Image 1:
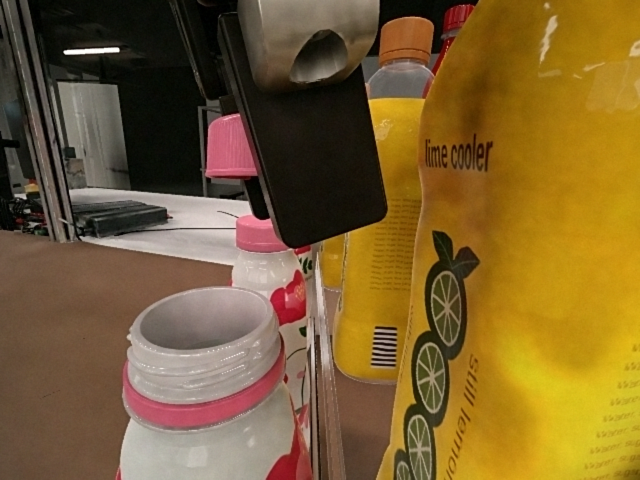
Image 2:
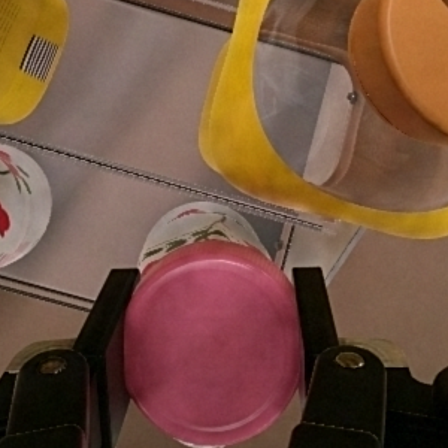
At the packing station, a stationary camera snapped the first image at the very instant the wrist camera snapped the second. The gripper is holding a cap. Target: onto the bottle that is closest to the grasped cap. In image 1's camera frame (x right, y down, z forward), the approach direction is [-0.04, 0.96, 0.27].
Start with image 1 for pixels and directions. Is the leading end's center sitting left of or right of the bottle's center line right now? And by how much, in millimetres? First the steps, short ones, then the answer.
Leading end at [291, 178], bottle at [207, 312]
Gap along the axis ≈ 35.0 mm
Pushed straight on, it lands at [290, 303]
Its miss has a component of 82.7 px right
Scale that way ≈ 3.75 px/mm
Offset = 82.7 / 3.75 = 22.1 mm
So: right, 22.1 mm
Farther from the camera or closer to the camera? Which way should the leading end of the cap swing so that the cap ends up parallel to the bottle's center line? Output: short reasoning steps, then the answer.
Leading end at [291, 178]
10 mm back along its center line: [291, 137]
If it were straight, that would be at [292, 137]
The difference has a component of 0.6 px farther from the camera
At about 0.62 px/mm, that's 0.6 / 0.62 = 1.0 mm
Its rear end leans asin(1.0 / 10) = 6° that way, so its leading end points closer to the camera
So: farther
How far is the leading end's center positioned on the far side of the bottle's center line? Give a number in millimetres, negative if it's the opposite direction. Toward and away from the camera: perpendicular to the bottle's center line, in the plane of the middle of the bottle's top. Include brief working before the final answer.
Image 1: leading end at [291, 178], bottle at [207, 312]
Image 2: leading end at [214, 333], bottle at [210, 382]
Let g be the gap along the axis, d the offset away from image 1's camera, and s the offset to the right in image 1
s ≈ 22.1 mm
In image 1 it looks 30.1 mm out along the axis: 0.88 g + 0.47 d - 0.07 s = 30.1
In image 2 it looks 1.6 mm across the axis (right is positive): -0.99 d + 0.16 s = 1.6
Solving: g = 34.9 mm, d = 2.0 mm
So: +2.0
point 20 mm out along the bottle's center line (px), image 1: [202, 239]
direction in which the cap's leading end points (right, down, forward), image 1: [-0.01, 0.98, 0.17]
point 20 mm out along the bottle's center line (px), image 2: [213, 411]
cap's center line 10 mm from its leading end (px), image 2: [211, 346]
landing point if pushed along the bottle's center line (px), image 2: [210, 298]
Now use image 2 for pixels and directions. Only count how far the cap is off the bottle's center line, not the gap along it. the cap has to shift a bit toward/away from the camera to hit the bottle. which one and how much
away, 22.1 mm
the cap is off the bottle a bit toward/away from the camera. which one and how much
toward, 22.1 mm
